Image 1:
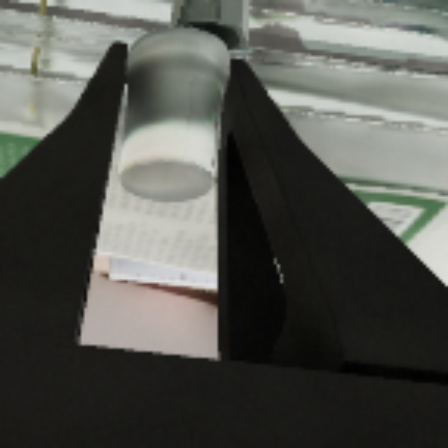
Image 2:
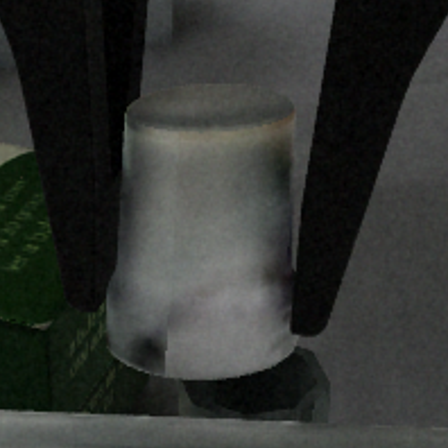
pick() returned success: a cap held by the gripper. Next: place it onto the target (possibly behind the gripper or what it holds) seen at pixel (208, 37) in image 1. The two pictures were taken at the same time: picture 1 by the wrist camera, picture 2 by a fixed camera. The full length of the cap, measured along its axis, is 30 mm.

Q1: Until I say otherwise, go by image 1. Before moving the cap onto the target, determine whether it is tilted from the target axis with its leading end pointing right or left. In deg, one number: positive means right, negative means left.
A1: -1

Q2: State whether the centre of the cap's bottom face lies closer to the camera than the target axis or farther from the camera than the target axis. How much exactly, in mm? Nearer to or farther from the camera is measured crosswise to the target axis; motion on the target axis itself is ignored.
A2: 0 mm

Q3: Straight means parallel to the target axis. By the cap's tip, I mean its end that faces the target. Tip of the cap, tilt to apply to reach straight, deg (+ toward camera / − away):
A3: 10°
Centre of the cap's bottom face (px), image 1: (178, 54)
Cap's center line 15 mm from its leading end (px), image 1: (172, 114)
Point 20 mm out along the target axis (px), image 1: (201, 124)
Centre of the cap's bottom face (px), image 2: (200, 343)
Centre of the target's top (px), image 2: (253, 376)
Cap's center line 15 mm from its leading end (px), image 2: (205, 226)
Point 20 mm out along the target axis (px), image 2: (258, 236)
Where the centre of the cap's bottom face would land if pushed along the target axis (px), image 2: (199, 375)
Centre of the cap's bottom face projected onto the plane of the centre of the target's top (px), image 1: (180, 34)
